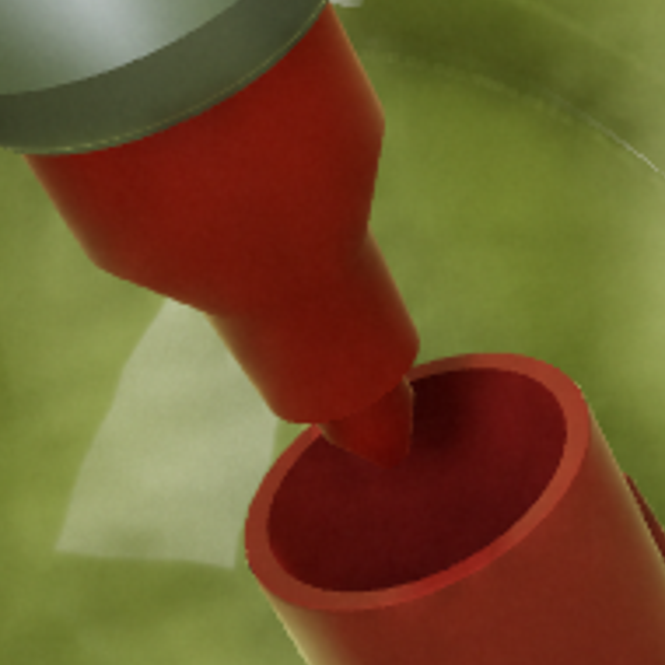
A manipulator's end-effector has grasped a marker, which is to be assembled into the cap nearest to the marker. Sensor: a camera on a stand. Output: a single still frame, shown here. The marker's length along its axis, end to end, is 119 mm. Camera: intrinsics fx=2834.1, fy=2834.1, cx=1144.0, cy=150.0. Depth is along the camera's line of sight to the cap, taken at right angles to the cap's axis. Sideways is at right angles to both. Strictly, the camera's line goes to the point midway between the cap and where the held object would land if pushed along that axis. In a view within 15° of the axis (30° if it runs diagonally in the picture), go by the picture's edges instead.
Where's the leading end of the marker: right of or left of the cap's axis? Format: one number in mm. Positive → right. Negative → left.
-0.5
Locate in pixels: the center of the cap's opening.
(416, 474)
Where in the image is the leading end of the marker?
(395, 460)
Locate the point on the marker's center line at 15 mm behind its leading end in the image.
(264, 228)
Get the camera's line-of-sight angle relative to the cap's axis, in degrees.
53
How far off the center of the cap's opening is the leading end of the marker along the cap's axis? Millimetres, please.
1.3 mm
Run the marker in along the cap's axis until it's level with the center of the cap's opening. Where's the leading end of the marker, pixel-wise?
(405, 478)
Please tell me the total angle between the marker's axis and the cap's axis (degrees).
1
